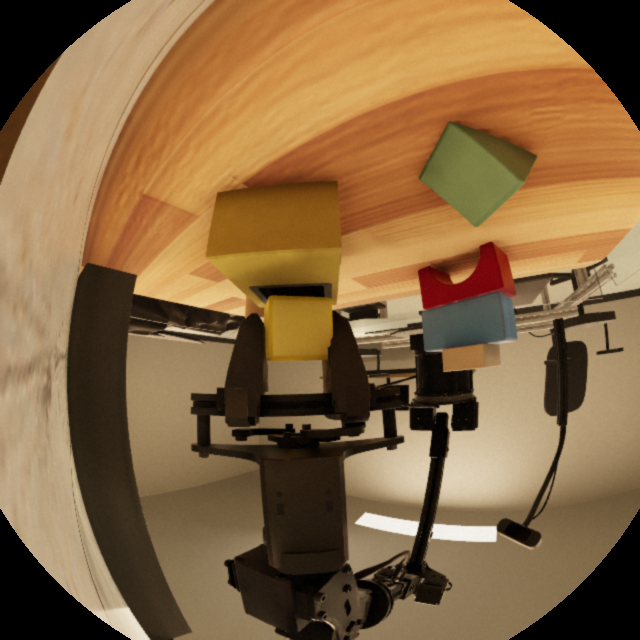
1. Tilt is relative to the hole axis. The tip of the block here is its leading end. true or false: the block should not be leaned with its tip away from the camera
false
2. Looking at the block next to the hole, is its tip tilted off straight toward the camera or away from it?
Its tip is tilted off toward the camera.
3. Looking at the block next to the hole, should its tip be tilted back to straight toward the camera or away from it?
Its tip should be tilted back away from the camera.
